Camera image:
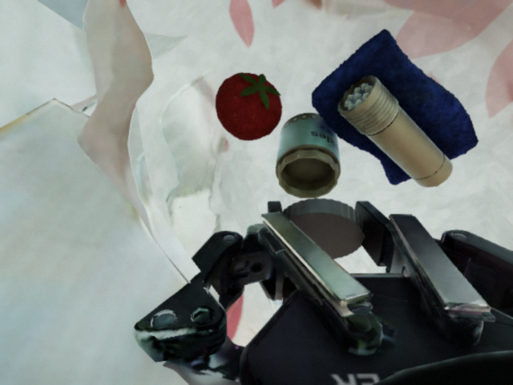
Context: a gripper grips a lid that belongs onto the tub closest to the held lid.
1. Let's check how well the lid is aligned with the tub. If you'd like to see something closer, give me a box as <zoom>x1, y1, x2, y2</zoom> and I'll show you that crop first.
<zoom>240, 110, 410, 280</zoom>
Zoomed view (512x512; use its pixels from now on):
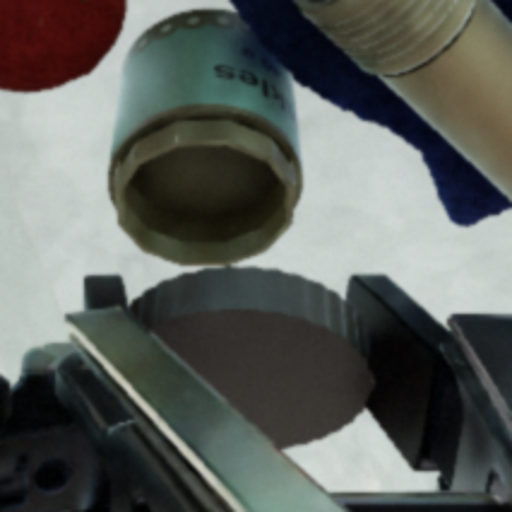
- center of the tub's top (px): [203, 209]
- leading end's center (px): [237, 346]
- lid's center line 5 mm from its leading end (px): [238, 367]
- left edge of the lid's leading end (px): [115, 343]
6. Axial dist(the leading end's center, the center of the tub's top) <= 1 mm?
no
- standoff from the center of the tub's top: 0.0421 m
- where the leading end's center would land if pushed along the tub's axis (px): [234, 197]
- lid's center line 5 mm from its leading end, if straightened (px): [238, 367]
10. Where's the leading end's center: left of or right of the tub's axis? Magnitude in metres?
0.0071 m right
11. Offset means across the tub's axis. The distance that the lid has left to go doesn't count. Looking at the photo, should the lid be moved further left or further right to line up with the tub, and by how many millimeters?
Further left, 7.1 mm
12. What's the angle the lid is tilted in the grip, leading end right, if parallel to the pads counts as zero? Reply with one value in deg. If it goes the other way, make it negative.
8.5
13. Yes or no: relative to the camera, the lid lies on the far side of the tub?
No
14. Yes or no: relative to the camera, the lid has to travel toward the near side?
No
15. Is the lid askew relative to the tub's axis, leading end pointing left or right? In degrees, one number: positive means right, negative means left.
0.6
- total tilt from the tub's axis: 0.6 deg
